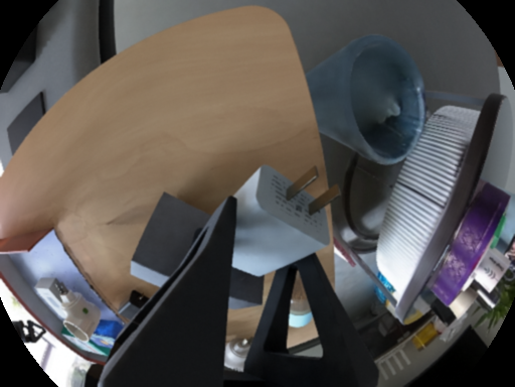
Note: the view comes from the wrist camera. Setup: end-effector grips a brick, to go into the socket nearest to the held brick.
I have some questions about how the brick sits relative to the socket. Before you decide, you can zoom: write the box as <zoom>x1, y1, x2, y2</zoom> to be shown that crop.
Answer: <zoom>160, 120, 360, 320</zoom>
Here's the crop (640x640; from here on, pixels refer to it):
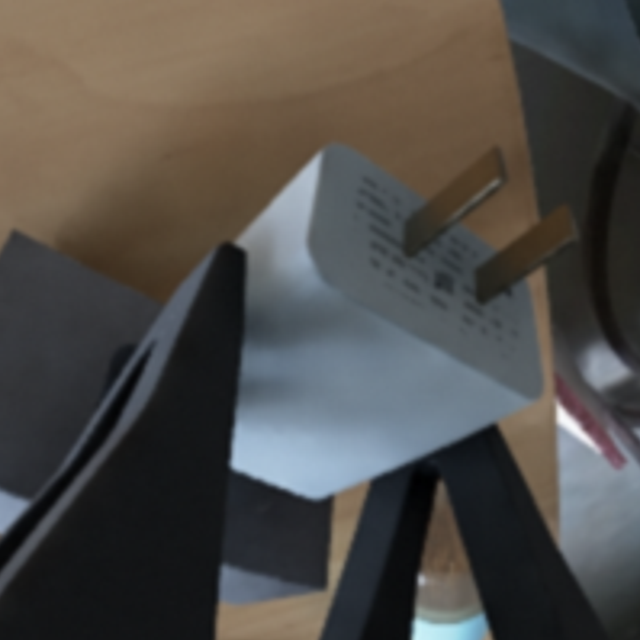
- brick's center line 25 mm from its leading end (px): (332, 350)
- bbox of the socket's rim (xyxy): [83, 336, 285, 517]
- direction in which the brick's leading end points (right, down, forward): [-0.58, 0.54, 0.61]
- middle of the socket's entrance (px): (194, 429)
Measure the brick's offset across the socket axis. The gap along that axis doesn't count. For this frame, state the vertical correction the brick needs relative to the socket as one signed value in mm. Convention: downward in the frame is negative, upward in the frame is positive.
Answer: +2.2 mm
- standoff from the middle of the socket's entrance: 17.5 mm
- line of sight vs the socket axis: 32°
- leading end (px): (246, 408)
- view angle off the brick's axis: 37°
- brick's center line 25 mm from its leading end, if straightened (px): (331, 351)
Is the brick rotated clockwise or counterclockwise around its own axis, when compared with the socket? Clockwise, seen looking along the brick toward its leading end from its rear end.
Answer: clockwise
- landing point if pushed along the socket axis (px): (202, 437)
